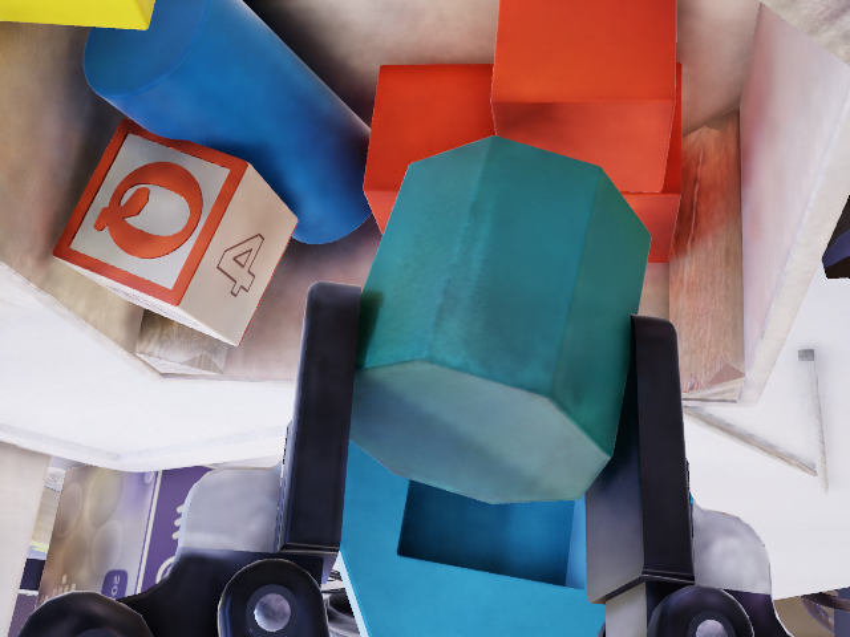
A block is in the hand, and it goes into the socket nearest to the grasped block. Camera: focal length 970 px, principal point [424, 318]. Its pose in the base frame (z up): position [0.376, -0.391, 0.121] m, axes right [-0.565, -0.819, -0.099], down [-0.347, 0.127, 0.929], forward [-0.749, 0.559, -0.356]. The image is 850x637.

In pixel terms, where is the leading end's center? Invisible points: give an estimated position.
[471, 385]

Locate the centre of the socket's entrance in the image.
[503, 479]

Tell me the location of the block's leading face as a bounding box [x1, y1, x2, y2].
[383, 277, 548, 508]

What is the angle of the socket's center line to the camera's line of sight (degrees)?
14°

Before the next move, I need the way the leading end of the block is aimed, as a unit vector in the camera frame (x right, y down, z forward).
[-0.13, 0.51, 0.85]

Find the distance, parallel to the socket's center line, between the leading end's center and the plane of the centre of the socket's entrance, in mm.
Hard to tell from nearly end-on: roughly 55 to 79 mm. A side view would settle it.

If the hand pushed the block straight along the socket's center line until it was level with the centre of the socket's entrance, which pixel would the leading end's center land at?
[433, 469]

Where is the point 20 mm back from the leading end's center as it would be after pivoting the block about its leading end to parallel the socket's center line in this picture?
[488, 347]

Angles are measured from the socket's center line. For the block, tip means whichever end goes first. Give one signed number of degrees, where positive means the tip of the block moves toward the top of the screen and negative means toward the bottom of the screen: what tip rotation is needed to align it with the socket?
10

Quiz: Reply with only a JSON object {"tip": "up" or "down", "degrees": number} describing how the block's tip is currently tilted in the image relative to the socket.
{"tip": "down", "degrees": 10}

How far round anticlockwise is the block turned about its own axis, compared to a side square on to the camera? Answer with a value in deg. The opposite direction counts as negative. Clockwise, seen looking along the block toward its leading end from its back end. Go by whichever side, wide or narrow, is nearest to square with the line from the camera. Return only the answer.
4

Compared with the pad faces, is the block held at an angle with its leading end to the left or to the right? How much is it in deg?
Right, 4°

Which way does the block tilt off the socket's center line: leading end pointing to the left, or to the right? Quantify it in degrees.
Left, 3°

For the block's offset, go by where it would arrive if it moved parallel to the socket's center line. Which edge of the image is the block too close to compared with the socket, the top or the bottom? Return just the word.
top

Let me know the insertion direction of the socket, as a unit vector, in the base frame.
[-0.77, 0.63, 0.00]

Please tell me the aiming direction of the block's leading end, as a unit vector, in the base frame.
[-0.74, 0.64, 0.18]

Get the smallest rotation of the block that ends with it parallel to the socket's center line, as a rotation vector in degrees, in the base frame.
[-7, -8, 2]

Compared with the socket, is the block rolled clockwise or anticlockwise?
Clockwise

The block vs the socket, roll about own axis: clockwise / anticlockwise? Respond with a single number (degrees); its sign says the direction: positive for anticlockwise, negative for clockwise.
-7

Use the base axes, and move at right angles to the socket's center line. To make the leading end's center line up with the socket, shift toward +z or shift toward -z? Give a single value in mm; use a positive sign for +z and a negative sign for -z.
0.3

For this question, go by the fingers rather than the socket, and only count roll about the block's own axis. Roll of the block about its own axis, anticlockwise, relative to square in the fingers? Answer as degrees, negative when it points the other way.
-14
